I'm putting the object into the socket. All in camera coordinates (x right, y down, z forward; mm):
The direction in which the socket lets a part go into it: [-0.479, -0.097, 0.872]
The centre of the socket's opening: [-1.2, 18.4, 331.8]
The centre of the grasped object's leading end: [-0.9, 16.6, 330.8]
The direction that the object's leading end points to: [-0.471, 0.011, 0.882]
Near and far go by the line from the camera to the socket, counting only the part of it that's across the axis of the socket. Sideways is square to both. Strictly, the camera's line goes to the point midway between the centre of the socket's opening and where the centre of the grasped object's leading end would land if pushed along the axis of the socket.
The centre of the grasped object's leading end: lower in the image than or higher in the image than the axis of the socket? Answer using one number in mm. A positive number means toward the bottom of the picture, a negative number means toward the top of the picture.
-1.9

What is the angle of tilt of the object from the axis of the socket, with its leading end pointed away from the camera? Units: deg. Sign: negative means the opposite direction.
2

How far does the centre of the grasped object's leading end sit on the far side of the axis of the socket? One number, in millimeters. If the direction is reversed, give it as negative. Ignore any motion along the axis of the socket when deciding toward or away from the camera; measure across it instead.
-0.7

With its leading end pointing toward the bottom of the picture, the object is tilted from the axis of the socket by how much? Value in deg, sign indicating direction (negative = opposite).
6
